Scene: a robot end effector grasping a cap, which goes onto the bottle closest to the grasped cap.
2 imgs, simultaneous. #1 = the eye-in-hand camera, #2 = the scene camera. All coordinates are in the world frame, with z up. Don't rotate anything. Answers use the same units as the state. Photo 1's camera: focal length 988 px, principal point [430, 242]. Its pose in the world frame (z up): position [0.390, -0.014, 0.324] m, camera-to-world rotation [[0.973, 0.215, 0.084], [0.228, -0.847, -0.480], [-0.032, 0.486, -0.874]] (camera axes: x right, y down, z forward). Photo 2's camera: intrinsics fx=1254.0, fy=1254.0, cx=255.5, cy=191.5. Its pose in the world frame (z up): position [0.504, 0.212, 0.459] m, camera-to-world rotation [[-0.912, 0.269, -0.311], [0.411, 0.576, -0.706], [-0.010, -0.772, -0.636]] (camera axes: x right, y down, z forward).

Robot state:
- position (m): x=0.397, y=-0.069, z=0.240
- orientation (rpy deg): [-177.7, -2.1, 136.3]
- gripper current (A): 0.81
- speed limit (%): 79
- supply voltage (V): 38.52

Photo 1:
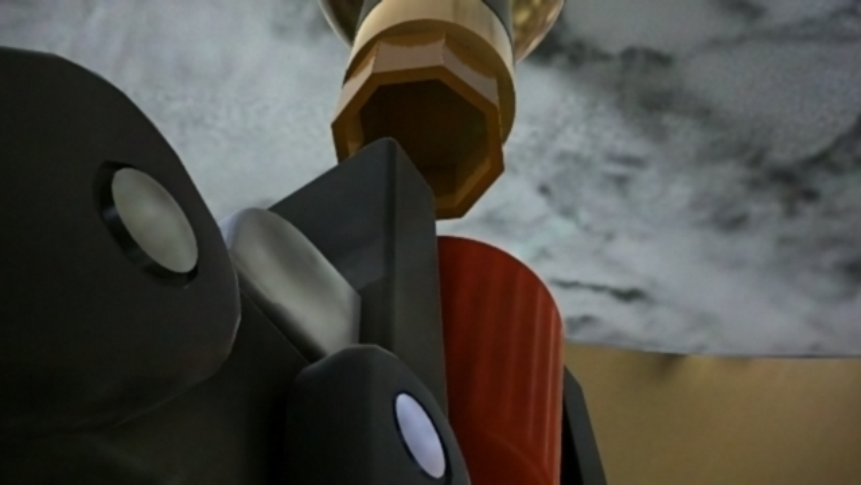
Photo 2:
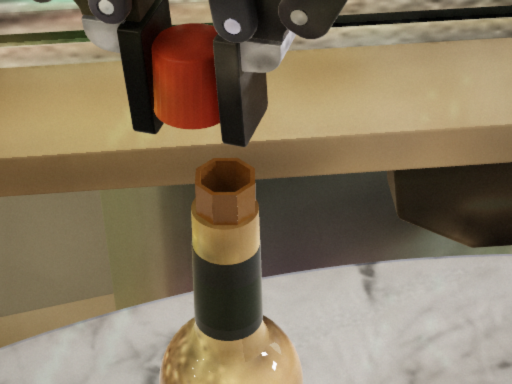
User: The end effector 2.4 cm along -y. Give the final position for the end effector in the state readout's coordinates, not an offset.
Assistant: x=0.397, y=-0.093, z=0.240
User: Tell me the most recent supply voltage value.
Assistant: 38.52 V
